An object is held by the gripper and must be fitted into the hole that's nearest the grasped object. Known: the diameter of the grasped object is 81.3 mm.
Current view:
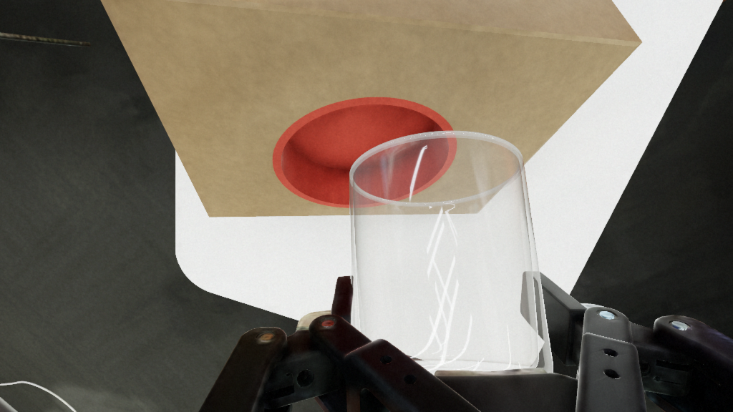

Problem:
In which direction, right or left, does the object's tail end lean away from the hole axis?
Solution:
left
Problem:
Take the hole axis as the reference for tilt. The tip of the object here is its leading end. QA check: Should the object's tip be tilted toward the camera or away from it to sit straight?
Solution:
The tip should be tilted 8° away from the camera.
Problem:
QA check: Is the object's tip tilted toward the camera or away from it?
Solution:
The tip is tilted 8° toward the camera.
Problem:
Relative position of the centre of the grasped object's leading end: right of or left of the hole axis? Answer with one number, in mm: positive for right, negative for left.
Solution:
31.5
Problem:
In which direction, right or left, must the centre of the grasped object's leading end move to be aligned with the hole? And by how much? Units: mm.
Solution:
31.5 mm left
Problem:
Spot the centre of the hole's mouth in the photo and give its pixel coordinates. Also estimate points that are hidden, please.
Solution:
(365, 165)
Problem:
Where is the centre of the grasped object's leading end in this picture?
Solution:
(432, 174)
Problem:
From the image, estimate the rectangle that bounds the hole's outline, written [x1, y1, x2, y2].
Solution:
[281, 104, 448, 204]
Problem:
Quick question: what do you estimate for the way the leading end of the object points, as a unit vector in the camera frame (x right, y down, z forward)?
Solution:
[-0.01, -0.94, 0.33]
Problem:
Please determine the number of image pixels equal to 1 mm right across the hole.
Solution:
2.0
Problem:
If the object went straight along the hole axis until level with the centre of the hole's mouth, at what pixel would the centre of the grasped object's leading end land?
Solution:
(428, 158)
